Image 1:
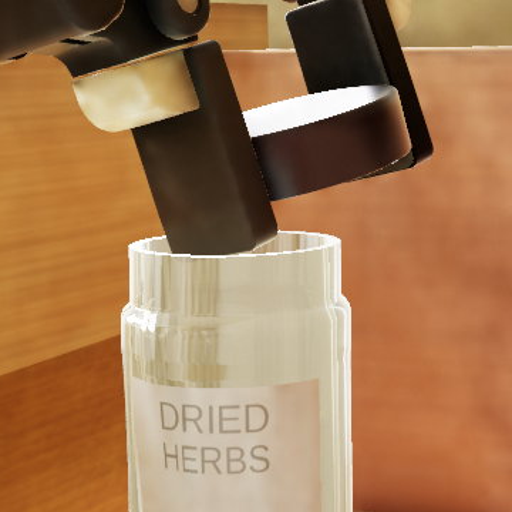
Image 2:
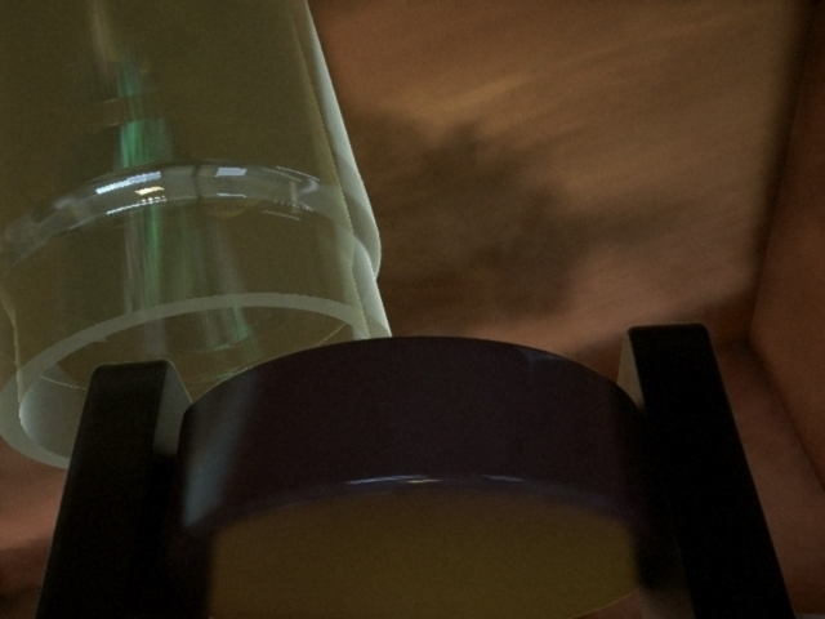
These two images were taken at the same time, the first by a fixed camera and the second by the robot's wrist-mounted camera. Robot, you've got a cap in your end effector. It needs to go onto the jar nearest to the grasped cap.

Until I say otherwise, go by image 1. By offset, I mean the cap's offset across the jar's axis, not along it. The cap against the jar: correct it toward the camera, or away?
toward the camera
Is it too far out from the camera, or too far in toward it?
Too far out from the camera, 12.6 mm.
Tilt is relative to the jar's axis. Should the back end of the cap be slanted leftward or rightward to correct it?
It should be slanted rightward.
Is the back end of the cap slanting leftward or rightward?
It slants leftward.
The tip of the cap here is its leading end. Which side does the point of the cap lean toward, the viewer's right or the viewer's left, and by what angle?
The viewer's right, 13°
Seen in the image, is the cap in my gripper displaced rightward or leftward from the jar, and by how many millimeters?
Rightward, 12.5 mm
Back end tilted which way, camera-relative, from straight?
Toward the camera.
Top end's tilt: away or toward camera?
toward
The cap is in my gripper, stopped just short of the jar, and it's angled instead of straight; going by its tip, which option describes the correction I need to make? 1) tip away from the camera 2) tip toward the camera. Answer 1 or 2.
2
